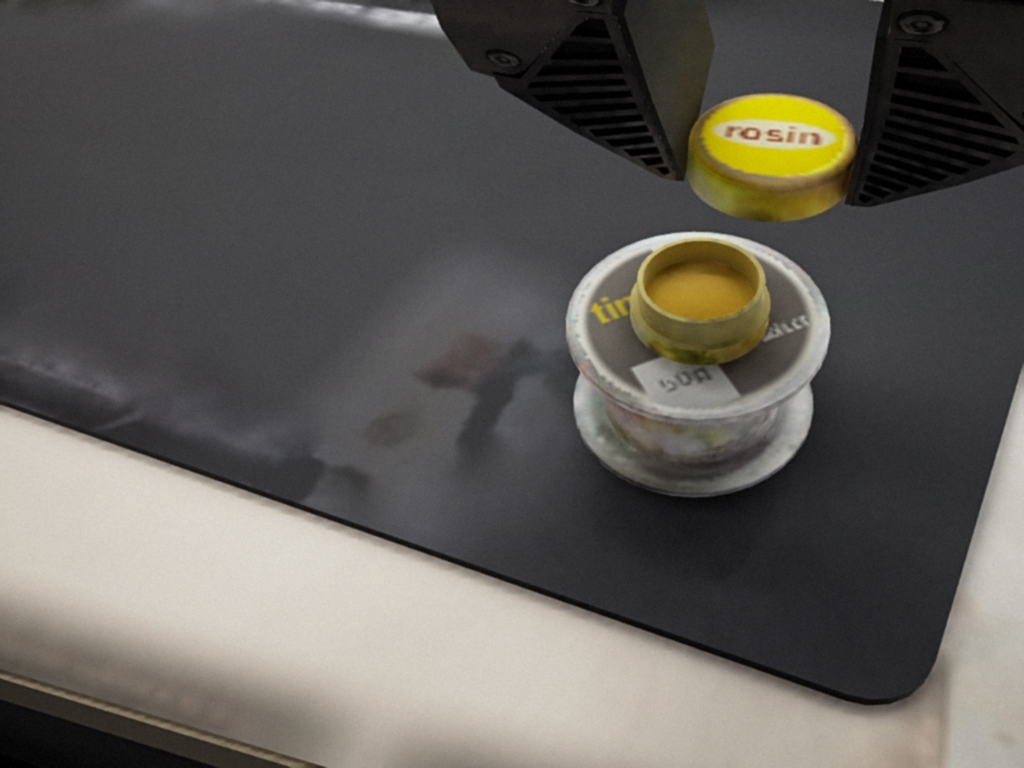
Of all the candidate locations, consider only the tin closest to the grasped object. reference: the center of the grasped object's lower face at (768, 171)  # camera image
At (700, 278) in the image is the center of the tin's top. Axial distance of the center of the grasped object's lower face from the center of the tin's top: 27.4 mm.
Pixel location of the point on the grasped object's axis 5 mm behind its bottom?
(771, 148)

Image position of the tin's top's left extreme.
(636, 274)

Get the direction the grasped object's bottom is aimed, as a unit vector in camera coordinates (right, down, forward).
[0.10, 0.66, 0.74]

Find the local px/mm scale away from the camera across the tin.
3.2

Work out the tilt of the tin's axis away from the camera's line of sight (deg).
47

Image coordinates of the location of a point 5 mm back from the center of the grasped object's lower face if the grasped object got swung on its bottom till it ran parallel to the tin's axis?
(770, 149)

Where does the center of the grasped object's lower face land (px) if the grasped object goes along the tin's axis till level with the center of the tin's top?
(755, 278)

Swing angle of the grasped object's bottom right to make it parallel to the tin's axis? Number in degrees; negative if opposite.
+1

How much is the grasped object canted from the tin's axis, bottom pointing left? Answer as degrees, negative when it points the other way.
+1

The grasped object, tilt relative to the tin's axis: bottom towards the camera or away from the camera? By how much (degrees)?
1° towards

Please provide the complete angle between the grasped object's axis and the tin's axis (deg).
1
